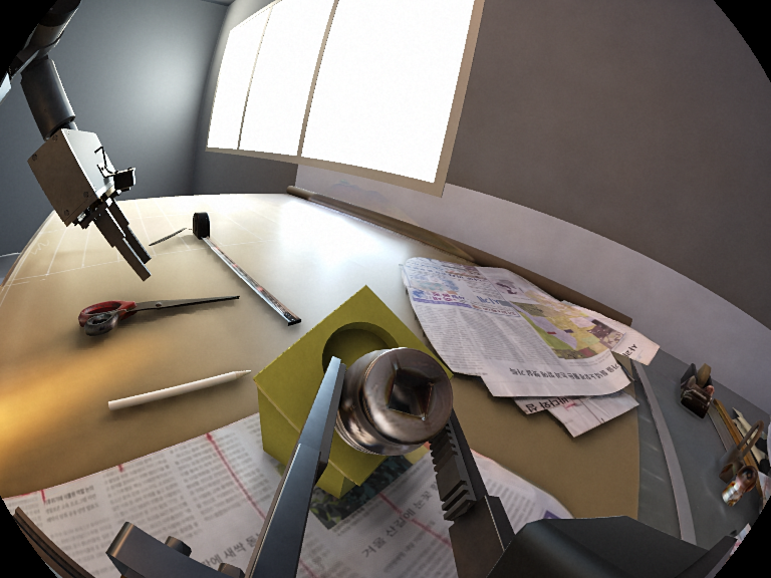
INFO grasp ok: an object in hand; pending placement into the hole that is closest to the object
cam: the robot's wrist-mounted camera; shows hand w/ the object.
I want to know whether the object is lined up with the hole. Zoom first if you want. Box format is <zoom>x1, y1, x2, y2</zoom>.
<zoom>260, 260, 560, 560</zoom>
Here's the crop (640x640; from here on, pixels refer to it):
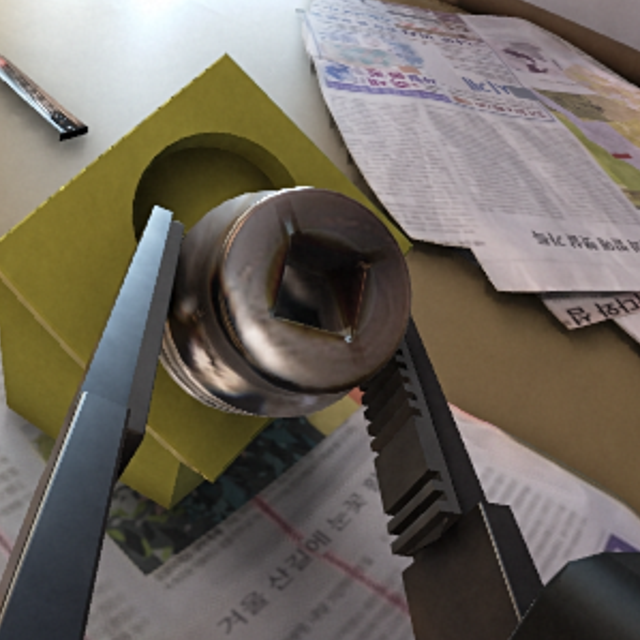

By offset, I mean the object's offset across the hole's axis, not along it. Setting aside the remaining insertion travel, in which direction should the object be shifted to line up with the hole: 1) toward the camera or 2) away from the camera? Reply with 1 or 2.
2

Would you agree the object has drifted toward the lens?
Yes

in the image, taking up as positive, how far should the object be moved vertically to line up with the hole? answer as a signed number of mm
+22.6 mm

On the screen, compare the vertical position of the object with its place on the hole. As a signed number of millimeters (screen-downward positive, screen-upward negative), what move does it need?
-22.6 mm

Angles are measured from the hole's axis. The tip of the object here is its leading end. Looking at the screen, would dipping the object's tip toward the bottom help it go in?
No

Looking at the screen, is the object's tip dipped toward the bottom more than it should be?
Yes

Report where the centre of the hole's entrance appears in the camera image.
(222, 217)

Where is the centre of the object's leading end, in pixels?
(247, 314)

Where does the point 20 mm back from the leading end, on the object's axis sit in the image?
(281, 302)

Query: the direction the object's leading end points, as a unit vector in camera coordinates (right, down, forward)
[-0.34, 0.46, 0.82]

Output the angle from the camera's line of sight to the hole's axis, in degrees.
20

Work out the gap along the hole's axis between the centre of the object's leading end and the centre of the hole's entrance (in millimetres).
18.8

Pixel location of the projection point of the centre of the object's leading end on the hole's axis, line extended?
(245, 199)

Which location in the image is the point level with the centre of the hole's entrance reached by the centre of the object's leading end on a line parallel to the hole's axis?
(223, 320)

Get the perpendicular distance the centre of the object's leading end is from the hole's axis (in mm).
25.6
